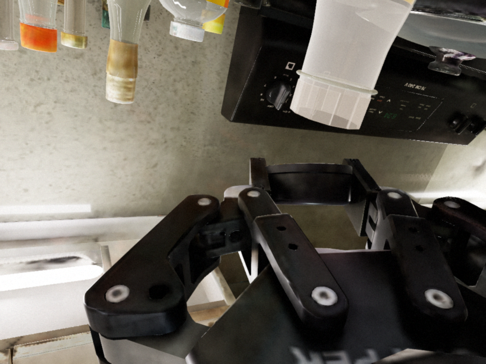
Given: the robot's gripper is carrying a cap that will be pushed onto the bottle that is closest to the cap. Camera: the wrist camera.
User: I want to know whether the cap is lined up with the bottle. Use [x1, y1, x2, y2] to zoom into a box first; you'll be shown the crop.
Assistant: [260, 90, 410, 240]
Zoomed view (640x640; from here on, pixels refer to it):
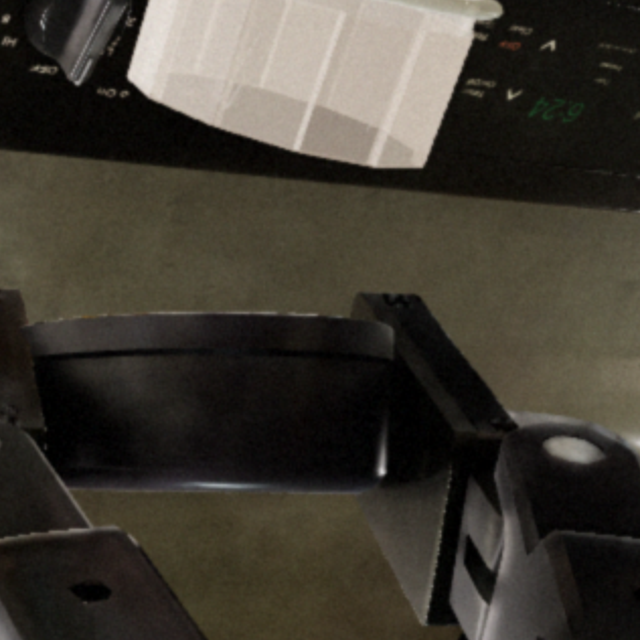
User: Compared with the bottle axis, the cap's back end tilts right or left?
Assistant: right
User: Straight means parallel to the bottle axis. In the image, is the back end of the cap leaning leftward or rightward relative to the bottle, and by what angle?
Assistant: Rightward, 18°
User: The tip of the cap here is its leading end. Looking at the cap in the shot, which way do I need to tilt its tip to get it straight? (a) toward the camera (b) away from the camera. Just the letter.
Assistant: a
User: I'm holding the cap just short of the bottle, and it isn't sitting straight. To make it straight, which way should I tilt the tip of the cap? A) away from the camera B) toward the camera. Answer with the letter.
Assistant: B
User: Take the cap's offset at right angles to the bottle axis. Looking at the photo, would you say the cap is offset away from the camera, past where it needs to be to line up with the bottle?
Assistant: No
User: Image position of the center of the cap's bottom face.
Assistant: (198, 329)
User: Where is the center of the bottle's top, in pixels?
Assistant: (276, 115)
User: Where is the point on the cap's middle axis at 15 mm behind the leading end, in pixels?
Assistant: (198, 464)
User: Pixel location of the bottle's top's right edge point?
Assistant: (428, 159)
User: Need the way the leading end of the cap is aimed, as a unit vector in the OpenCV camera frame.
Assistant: [0.01, -1.00, 0.04]
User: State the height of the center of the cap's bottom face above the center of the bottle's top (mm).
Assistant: 22 mm
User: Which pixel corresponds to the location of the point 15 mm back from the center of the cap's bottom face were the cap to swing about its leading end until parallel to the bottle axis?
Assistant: (159, 446)
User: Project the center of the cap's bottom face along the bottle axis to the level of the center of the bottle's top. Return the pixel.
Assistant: (261, 141)
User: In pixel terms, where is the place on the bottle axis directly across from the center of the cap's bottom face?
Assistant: (218, 288)
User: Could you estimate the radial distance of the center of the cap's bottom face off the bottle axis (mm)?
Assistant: 17 mm
